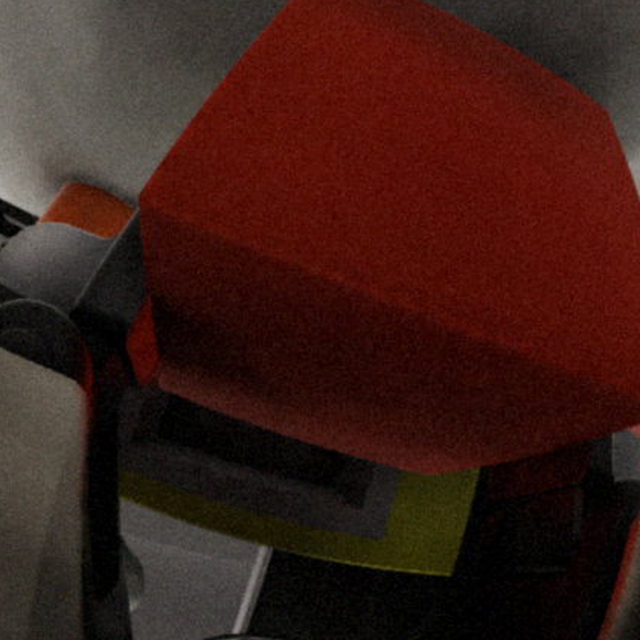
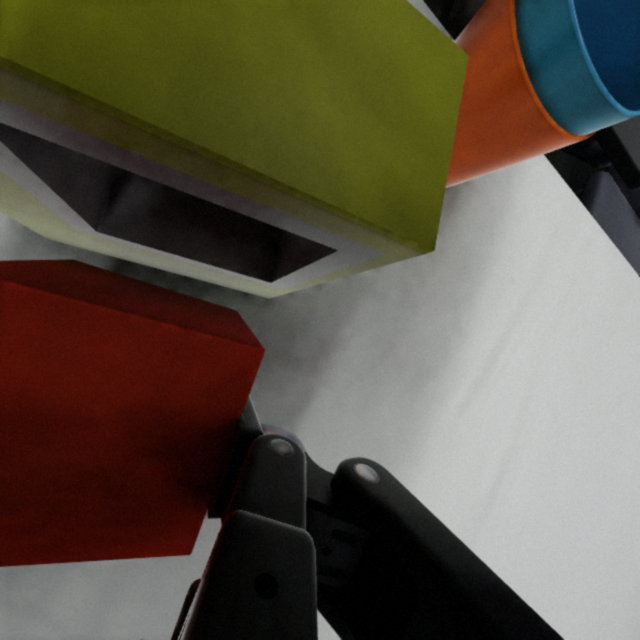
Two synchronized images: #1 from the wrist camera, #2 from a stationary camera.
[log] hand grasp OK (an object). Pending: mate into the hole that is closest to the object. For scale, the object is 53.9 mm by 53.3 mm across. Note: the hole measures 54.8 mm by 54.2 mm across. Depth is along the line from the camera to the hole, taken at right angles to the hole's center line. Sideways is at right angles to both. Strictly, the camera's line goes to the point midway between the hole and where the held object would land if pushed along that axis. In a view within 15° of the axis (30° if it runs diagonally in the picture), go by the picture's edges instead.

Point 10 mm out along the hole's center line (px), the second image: [184, 277]
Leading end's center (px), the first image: [336, 315]
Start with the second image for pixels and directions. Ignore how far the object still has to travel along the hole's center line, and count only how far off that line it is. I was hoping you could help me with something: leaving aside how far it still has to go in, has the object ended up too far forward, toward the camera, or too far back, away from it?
back
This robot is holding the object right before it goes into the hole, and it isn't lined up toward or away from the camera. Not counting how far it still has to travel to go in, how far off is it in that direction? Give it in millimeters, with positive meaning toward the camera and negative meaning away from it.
-12.3 mm
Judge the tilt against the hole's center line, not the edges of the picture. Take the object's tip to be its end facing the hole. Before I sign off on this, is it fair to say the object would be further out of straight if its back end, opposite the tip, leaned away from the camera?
Yes
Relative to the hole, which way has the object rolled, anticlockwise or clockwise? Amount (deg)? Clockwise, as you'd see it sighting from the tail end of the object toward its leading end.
Clockwise, 2 degrees
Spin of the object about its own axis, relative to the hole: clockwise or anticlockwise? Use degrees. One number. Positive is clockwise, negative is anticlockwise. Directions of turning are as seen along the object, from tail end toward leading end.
2
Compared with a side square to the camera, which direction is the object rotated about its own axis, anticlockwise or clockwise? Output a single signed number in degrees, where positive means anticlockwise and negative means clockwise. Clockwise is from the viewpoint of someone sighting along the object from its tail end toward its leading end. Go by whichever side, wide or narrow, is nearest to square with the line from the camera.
5
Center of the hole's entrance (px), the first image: [281, 369]
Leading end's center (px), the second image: [153, 297]
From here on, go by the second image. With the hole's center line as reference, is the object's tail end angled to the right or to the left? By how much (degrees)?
Left, 3 degrees
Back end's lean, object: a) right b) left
b
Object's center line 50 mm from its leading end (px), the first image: [475, 145]
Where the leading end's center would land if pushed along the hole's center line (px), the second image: [168, 242]
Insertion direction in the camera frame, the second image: [0.21, -0.97, 0.10]
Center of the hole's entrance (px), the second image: [194, 239]
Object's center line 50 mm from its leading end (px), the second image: [98, 461]
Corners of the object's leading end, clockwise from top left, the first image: [256, 176], [458, 260], [430, 476], [158, 387]
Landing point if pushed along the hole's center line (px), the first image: [322, 331]
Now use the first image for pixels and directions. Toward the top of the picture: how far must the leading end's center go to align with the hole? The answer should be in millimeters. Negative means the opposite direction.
-9.5
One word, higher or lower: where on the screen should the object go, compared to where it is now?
lower
